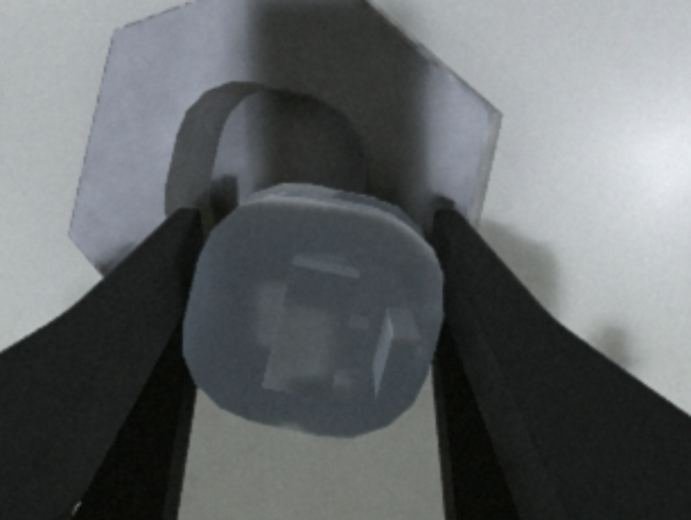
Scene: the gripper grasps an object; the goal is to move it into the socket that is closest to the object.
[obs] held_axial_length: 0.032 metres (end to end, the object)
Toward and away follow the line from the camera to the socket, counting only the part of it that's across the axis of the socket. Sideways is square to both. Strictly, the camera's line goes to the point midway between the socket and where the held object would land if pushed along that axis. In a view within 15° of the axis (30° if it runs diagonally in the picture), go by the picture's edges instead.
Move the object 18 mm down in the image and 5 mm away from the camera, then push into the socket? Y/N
No. That move goes the wrong way. Swing the object's rear end 6 degrees up in the image and 12 degrees away from the camera, pivoting on its leading end. Shift the object 18 mm up in the image and 5 mm away from the camera. Then guide it straight in.
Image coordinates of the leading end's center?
(318,289)
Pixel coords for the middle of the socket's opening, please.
(261,185)
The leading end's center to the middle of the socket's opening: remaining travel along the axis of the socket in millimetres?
8 mm
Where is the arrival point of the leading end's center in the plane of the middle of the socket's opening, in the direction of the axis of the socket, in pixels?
(333,279)
